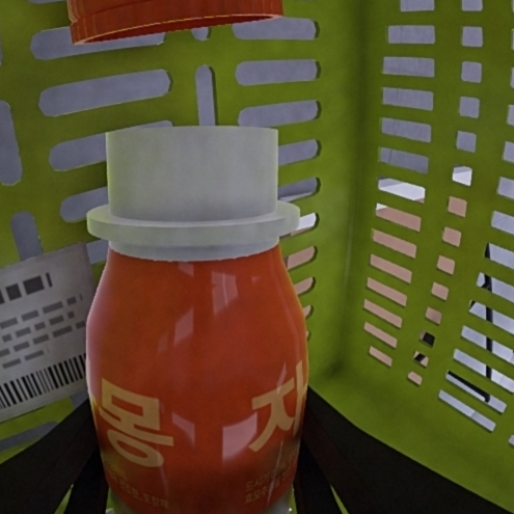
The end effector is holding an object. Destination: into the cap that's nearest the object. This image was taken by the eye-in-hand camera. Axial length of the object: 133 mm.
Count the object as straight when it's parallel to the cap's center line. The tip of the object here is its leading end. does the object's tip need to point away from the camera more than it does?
no
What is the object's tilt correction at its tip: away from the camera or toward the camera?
The tip needs 14.2° toward the camera.
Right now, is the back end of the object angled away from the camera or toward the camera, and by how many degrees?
Toward the camera, 14.2 degrees
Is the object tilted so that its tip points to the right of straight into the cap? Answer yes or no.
yes
